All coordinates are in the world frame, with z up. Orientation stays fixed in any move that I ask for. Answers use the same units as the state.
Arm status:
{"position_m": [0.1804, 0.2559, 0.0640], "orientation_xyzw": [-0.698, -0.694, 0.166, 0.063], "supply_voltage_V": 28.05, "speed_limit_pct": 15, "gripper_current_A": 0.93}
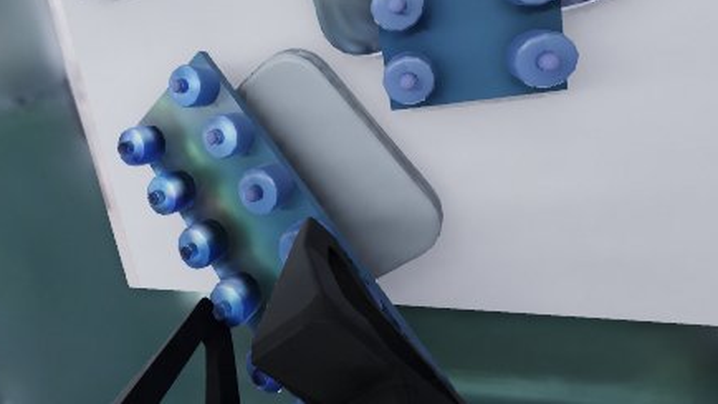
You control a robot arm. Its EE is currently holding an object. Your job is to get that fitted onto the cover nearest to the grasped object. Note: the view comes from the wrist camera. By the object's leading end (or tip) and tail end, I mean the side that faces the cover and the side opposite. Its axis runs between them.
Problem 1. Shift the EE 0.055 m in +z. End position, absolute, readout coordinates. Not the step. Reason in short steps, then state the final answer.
Now at [0.1804, 0.2559, 0.0640]
Move by [0.0000, 0.0000, 0.0550]
x: 0.1804 + 0.0000 = 0.1804
y: 0.2559 + 0.0000 = 0.2559
z: 0.0640 + 0.0550 = 0.1190
Answer: [0.1804, 0.2559, 0.1190]
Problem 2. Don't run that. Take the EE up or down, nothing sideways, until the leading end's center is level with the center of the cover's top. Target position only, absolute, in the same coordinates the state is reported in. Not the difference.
[0.1804, 0.2559, 0.0395]
